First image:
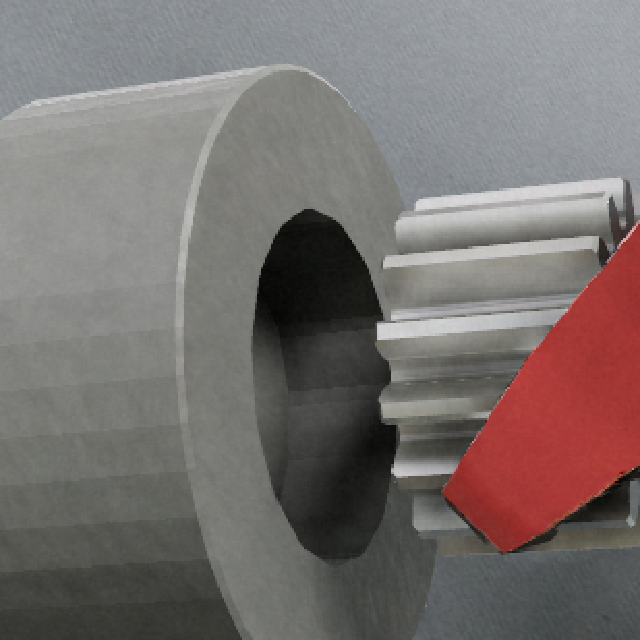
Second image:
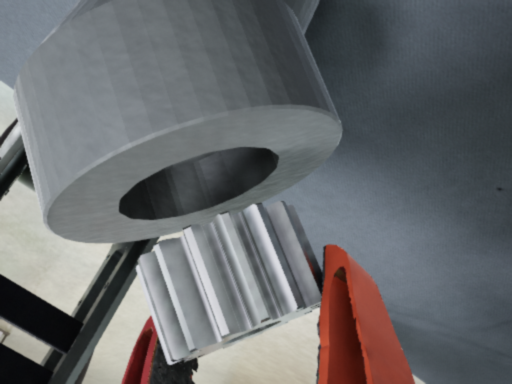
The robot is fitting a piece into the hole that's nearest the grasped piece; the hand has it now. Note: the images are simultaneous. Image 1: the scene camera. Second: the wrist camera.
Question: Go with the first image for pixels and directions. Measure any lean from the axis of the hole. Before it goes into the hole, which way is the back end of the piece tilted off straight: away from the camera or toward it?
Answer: The back end is tilted 2° away from the camera.
